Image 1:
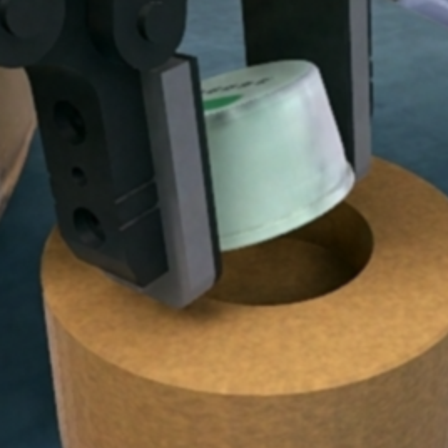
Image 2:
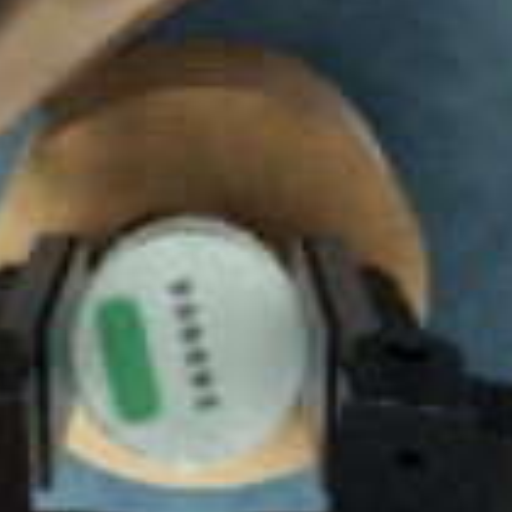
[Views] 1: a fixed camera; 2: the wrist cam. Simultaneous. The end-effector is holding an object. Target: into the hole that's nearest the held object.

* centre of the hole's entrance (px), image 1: (265, 237)
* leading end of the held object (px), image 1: (255, 207)
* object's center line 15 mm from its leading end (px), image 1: (228, 121)
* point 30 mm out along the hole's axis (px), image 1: (265, 74)
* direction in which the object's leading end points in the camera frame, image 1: [0.27, 0.94, 0.22]
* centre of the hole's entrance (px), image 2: (203, 302)
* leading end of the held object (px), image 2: (189, 323)
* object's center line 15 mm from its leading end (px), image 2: (188, 340)
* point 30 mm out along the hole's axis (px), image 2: (207, 413)
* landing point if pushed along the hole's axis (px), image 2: (189, 301)
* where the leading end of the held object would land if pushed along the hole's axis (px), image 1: (255, 242)

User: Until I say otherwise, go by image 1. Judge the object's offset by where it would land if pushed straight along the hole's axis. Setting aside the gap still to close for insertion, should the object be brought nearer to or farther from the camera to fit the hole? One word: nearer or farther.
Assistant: farther

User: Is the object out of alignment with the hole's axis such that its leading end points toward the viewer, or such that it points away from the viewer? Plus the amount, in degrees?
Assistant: 13° toward

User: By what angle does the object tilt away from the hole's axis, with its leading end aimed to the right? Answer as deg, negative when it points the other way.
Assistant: 17

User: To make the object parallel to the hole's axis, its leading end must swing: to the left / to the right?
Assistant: left

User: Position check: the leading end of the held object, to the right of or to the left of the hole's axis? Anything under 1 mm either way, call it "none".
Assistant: left

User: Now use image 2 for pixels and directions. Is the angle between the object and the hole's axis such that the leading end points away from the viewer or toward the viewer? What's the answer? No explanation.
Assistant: away
